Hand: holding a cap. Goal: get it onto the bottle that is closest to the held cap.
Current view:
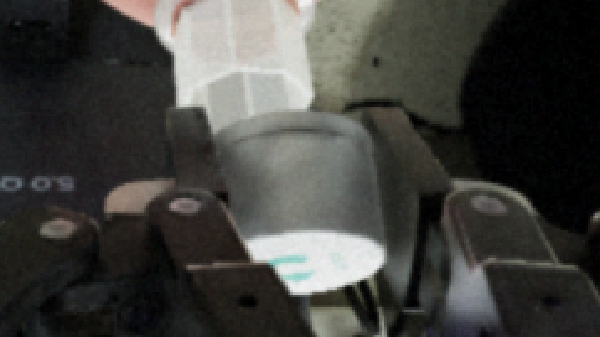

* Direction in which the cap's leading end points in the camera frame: [-0.01, -0.86, 0.50]
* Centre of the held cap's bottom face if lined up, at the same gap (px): (250, 149)
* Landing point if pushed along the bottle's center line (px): (279, 109)
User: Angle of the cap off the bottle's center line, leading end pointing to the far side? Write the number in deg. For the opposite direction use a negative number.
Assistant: -4
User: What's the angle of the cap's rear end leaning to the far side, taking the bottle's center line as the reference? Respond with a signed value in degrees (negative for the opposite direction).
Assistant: 4
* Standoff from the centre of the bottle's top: 0.0096 m
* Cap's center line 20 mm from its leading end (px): (297, 250)
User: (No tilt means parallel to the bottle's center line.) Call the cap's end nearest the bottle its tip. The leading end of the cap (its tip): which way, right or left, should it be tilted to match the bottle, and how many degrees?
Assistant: Left, 2°
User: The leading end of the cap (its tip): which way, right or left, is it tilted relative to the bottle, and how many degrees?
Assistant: Right, 2°
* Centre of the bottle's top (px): (244, 107)
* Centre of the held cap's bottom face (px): (286, 150)
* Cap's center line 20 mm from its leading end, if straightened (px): (300, 247)
